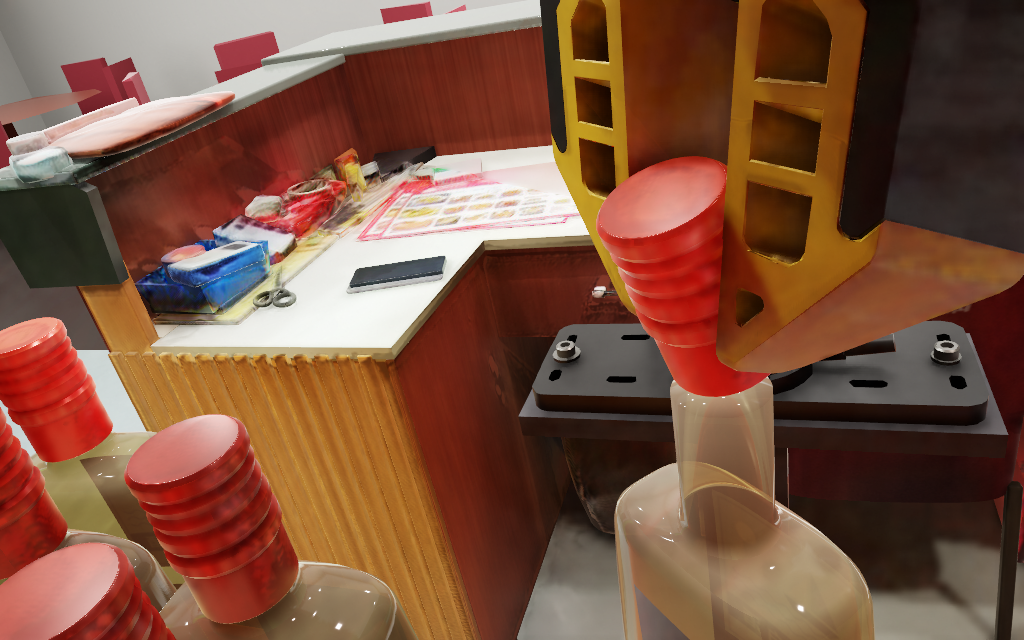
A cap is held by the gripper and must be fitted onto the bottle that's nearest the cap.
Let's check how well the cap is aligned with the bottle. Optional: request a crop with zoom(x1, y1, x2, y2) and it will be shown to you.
zoom(530, 150, 940, 560)
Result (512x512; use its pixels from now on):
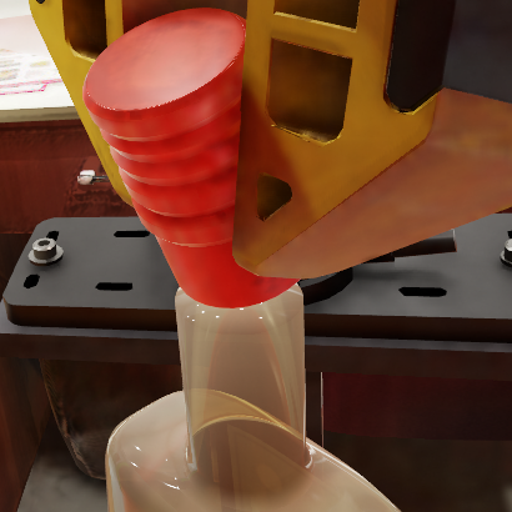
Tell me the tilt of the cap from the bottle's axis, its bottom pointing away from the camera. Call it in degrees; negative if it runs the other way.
12.2
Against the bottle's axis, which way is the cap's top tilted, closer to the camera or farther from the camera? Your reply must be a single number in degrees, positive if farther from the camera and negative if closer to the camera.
-12.2
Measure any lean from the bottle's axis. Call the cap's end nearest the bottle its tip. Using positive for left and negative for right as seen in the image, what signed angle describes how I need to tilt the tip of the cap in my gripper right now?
13.5°
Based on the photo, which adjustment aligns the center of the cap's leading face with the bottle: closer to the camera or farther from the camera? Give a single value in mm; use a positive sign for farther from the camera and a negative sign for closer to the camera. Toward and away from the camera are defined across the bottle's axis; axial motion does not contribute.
-1.3
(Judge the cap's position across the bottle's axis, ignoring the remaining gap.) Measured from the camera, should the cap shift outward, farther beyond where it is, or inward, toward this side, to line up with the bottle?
Inward
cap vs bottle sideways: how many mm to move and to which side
1.3 mm, left
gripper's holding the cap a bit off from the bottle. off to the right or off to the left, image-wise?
to the right
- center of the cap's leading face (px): (244, 256)
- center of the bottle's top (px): (237, 297)
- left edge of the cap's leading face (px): (175, 271)
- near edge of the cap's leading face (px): (252, 308)
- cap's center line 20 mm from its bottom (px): (203, 155)
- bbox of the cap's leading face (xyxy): [176, 207, 318, 311]
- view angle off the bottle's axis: 55.3°
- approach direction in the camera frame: [0.18, 0.87, 0.46]
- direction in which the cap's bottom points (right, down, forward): [0.44, 0.71, 0.55]
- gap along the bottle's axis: 6.3 mm
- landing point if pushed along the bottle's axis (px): (246, 292)
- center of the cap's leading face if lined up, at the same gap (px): (235, 262)
